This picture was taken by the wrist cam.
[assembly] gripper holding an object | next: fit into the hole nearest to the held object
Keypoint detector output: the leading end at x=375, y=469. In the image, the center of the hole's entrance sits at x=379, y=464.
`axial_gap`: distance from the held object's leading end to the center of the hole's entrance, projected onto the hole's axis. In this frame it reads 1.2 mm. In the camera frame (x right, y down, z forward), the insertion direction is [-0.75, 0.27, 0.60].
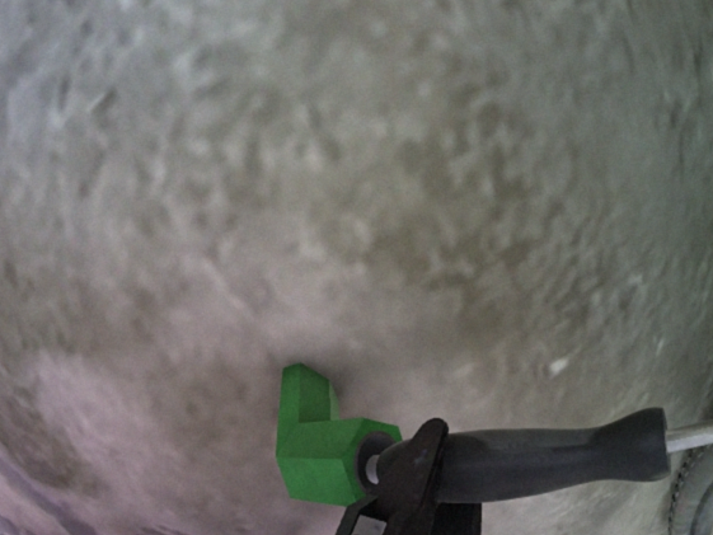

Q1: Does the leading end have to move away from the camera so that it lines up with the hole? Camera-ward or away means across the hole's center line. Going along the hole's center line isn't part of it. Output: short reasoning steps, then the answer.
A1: Leading end at x=375, y=469, hole at x=379, y=464
Gap along the axis ≈ 1.2 mm
Pushed straight in, it lands at x=372, y=469
Its miss has a component of 6.9 px toward the camera
Scale that way ≈ 1.93 px/mm
Offset = 6.9 / 1.93 = 3.6 mm
Answer: Yes
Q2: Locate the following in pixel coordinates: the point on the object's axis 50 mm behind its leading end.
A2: x=503, y=464
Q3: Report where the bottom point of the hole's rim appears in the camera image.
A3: x=379, y=495
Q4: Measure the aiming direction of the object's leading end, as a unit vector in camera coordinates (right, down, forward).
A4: [-0.75, 0.28, 0.60]
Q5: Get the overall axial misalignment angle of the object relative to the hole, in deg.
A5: 0 degrees
